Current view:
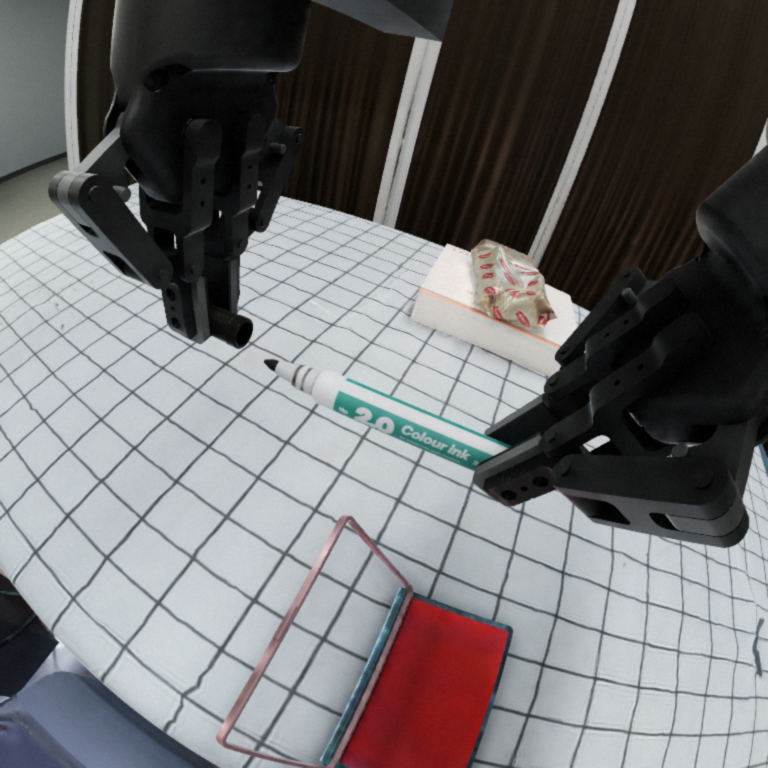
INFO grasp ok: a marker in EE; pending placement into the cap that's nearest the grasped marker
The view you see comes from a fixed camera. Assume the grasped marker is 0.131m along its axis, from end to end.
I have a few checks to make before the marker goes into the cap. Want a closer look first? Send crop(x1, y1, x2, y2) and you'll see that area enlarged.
crop(190, 290, 320, 420)
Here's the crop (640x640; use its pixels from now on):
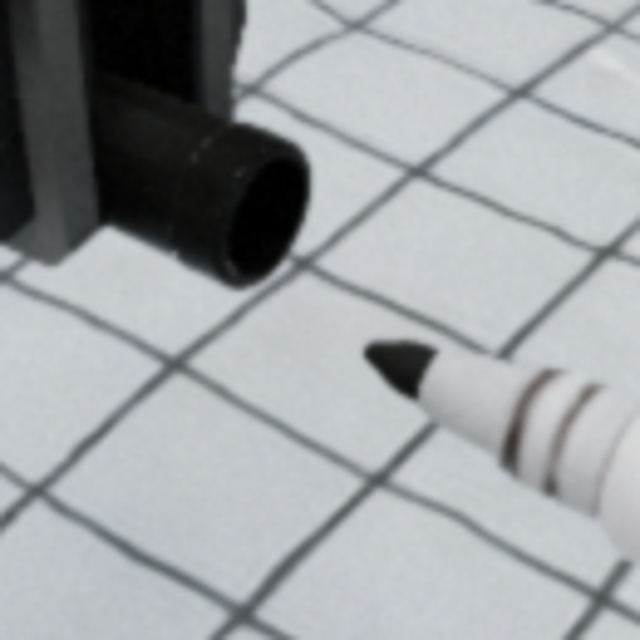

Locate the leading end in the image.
(367, 348)

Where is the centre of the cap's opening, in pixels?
(267, 217)

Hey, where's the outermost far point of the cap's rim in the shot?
(295, 231)

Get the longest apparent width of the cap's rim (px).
128 px

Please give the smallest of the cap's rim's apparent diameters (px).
63 px

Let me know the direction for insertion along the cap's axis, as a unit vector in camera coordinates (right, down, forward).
[-0.91, -0.38, 0.14]

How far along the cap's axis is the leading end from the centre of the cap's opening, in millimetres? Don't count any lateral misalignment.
16.9 mm

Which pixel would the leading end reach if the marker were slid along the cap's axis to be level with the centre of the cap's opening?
(231, 287)

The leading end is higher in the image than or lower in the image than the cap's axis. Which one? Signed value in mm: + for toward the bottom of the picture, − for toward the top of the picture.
7.8

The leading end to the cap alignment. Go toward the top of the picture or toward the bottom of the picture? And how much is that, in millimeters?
up, 7.8 mm
